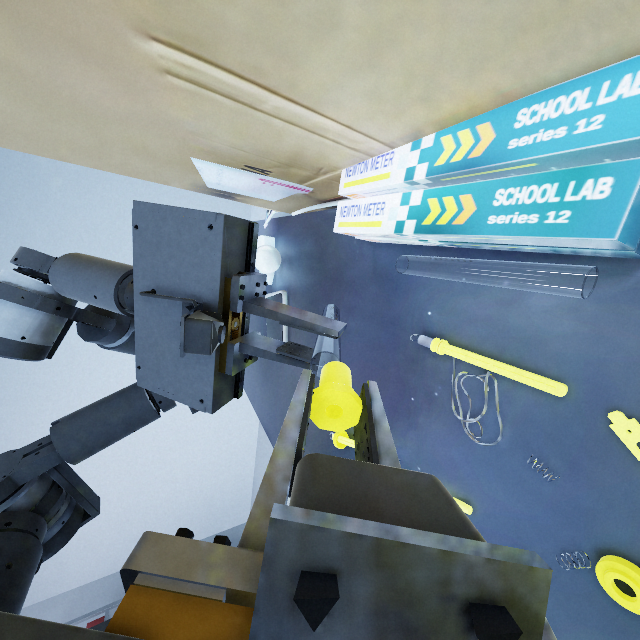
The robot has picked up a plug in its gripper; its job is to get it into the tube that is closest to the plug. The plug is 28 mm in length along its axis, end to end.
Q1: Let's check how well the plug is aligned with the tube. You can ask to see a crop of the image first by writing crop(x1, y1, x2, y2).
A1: crop(280, 330, 390, 440)
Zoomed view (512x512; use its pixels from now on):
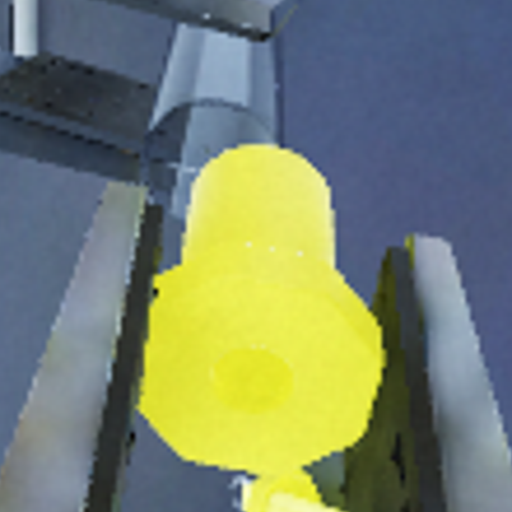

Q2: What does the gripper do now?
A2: Tilt the plug's rear end 9.1 deg toward the camera, pivoting on its leading end. Shift the plug 0.6 cm left and 0.4 cm away from the camera. Then slide it straight in.
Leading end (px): (260, 202)
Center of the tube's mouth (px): (212, 168)
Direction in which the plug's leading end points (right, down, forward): [0.08, -0.40, 0.91]
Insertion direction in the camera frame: [0.07, -0.25, 0.96]
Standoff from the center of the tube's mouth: 1.6 cm
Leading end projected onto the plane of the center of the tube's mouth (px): (261, 146)
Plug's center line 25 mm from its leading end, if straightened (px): (258, 321)
